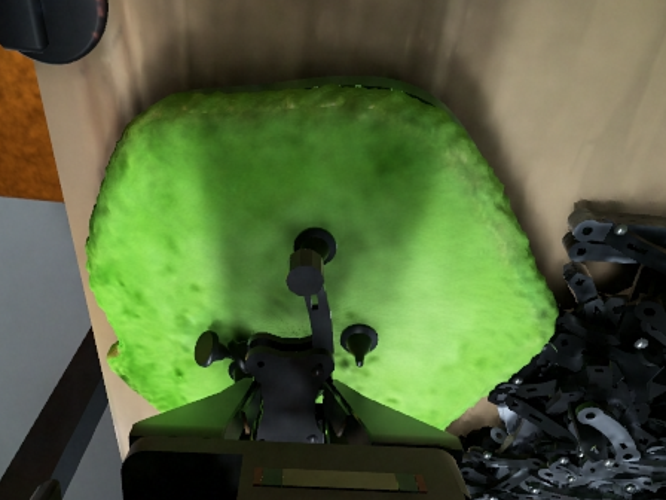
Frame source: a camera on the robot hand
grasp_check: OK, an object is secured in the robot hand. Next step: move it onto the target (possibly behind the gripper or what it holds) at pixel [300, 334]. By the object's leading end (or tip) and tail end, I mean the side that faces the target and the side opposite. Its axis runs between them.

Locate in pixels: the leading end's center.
(289, 385)
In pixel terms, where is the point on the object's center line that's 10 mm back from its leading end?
(288, 406)
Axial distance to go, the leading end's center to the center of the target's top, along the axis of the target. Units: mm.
36.9 mm
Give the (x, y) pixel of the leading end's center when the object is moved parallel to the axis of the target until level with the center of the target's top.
(299, 319)
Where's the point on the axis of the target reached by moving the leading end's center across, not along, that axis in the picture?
(291, 400)
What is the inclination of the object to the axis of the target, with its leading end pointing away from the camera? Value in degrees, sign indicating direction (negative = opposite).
1
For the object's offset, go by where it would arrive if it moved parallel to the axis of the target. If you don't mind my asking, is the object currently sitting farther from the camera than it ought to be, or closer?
closer
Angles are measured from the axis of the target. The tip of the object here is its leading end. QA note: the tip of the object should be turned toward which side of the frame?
Right
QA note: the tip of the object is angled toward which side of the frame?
Left
